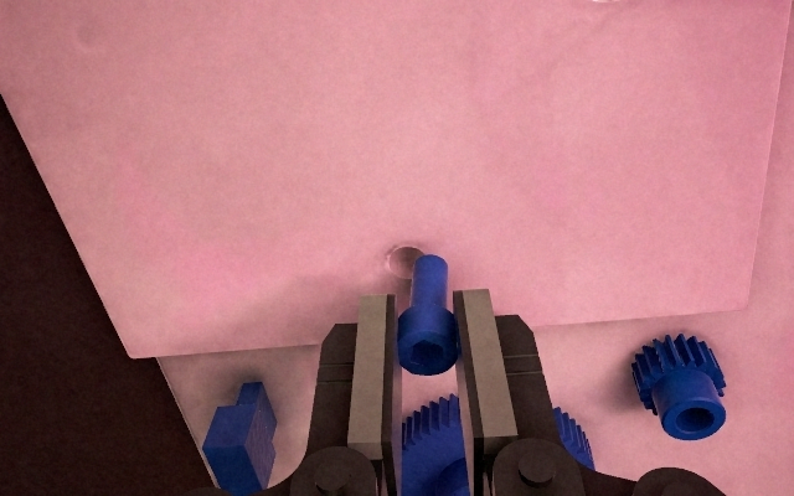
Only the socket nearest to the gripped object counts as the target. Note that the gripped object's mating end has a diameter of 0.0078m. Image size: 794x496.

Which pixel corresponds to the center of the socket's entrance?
(408, 263)
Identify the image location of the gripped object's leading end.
(430, 267)
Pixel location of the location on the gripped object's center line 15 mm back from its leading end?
(428, 312)
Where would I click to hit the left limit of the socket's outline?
(389, 262)
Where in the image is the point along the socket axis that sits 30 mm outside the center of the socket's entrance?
(400, 354)
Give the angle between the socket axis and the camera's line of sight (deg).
35
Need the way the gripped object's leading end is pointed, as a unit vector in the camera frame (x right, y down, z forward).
[0.07, -0.60, 0.80]
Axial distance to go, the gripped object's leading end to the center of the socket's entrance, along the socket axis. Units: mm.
1.4 mm
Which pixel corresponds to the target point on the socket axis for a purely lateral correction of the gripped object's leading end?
(407, 267)
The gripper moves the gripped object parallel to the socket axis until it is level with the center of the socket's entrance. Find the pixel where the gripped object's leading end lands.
(430, 263)
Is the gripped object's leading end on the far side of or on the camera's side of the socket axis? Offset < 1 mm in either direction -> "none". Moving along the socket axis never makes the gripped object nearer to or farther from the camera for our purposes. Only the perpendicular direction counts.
none
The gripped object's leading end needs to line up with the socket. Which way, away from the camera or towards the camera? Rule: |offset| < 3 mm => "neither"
neither
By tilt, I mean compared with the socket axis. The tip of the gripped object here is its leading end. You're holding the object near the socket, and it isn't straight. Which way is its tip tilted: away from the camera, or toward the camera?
toward
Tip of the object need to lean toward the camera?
No
